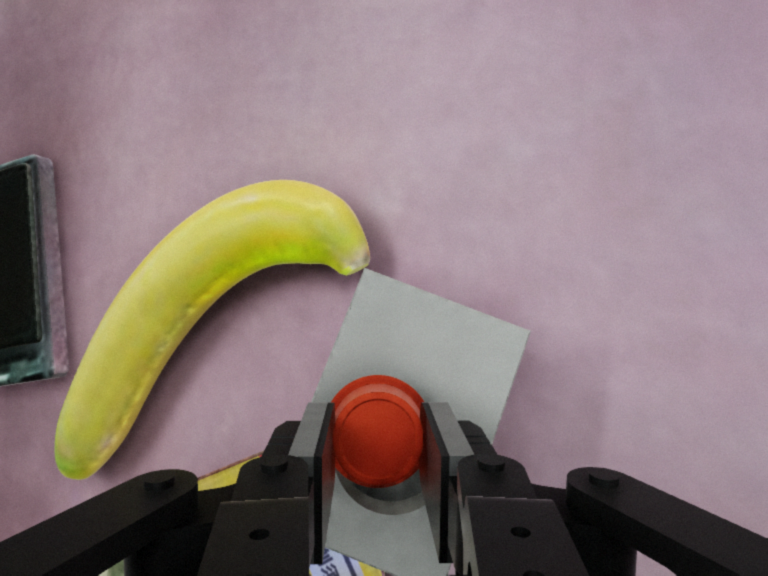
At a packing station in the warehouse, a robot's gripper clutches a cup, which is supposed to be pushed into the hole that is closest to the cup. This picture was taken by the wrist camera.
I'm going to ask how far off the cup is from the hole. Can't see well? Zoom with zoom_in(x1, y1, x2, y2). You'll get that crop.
zoom_in(260, 276, 560, 576)
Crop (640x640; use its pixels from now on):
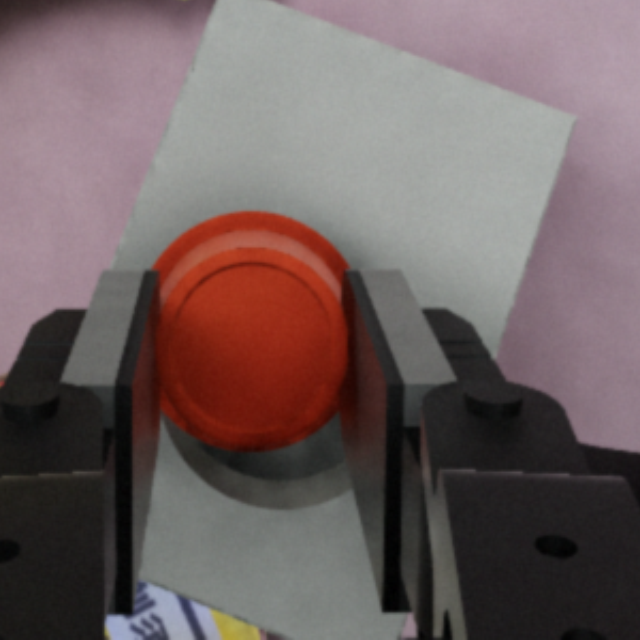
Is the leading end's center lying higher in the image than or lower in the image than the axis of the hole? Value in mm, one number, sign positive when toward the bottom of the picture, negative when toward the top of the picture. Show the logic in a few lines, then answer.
Leading end at [251, 328], hole at [283, 376]
Gap along the axis ≈ 3.4 mm
Pushed straight in, it lands at [251, 326]
Its miss has a component of 49.9 px toward the top of the picture
Scale that way ≈ 7.57 px/mm
Offset = 49.9 / 7.57 = 6.6 mm
Answer: -6.6
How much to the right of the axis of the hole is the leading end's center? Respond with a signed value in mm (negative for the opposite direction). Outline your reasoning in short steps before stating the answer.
Leading end at [251, 328], hole at [283, 376]
Gap along the axis ≈ 3.4 mm
Pushed straight in, it lands at [251, 326]
Its miss has a component of 31.9 px to the left
Scale that way ≈ 7.33 px/mm
Offset = 31.9 / 7.33 = 4.4 mm
Answer: -4.4
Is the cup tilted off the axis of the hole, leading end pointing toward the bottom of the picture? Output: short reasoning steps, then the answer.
Leading end at [251, 328]
20 mm back along its center line: [251, 340]
If it were straight, that would be at [250, 345]
The difference has a component of 4.7 px toward the top of the picture
At about 8.81 px/mm, that's 4.7 / 8.81 = 0.5 mm
Its back end leans asin(0.5 / 20) = 1° that way, so its leading end points toward the bottom of the picture
Answer: yes
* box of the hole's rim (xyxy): [156, 247, 409, 509]
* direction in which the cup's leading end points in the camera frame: [-0.02, 0.19, 0.98]
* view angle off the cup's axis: 4°
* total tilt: 2°
